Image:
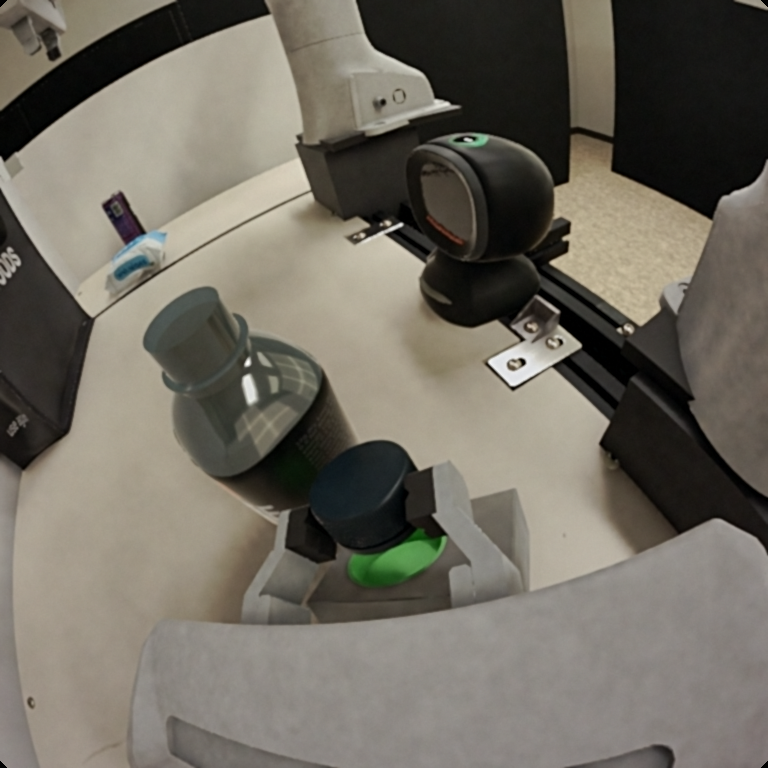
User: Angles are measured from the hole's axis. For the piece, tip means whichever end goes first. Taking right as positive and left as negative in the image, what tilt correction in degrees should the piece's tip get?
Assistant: -7°
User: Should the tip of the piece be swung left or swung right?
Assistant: It should be swung left.
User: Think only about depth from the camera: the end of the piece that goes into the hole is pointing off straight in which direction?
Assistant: Away from the camera
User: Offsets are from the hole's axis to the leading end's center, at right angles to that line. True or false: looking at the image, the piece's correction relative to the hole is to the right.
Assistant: False
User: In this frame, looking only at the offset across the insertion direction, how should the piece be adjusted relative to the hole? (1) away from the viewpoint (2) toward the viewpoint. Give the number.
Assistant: 1
